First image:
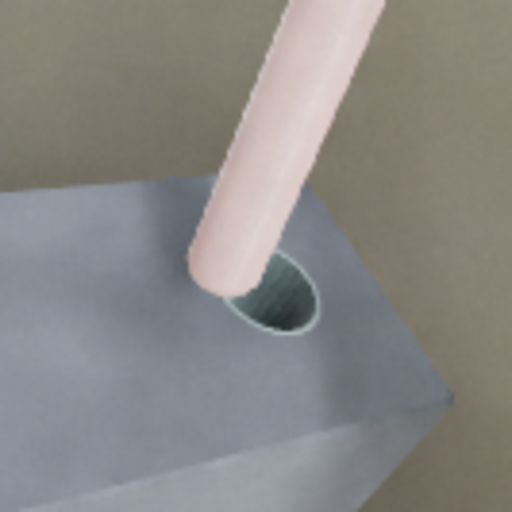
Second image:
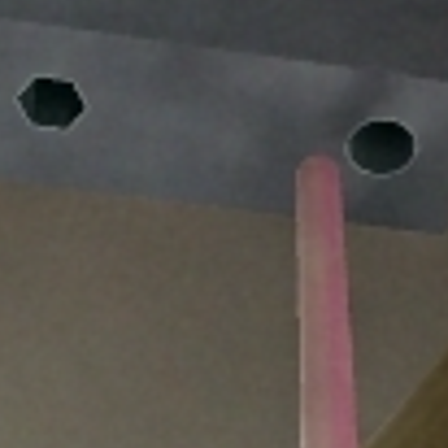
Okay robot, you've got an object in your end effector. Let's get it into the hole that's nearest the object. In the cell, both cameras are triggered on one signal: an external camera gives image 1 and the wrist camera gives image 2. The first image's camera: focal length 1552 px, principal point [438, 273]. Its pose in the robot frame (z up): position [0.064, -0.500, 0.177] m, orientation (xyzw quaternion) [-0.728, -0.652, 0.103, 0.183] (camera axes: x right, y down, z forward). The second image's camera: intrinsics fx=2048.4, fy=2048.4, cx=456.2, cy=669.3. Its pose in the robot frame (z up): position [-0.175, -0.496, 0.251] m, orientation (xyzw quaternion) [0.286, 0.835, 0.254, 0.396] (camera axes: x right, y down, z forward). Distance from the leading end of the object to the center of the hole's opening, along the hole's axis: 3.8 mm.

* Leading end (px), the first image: [217, 281]
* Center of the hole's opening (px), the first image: [267, 286]
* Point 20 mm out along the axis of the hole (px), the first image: [405, 99]
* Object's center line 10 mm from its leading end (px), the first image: [266, 166]
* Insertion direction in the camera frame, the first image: [-0.53, 0.64, 0.56]
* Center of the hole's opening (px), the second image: [381, 147]
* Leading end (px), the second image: [318, 168]
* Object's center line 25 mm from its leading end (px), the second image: [322, 277]
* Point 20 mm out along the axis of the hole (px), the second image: [390, 256]
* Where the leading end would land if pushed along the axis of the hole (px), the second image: [317, 148]
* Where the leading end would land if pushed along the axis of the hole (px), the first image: [193, 316]
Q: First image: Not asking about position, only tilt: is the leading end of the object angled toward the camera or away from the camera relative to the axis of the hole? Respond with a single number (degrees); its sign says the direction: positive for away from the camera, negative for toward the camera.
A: -3.4
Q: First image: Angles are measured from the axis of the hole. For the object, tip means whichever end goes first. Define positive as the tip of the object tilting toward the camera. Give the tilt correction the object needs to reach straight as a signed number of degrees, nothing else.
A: -3.4
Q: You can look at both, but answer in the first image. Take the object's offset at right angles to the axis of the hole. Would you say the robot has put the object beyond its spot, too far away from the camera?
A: No
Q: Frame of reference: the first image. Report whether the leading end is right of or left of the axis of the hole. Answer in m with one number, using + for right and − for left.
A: -0.0031
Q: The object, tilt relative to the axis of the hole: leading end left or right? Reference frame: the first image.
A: Right
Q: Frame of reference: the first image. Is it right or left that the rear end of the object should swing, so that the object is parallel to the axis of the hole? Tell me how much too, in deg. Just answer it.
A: 10.0° right
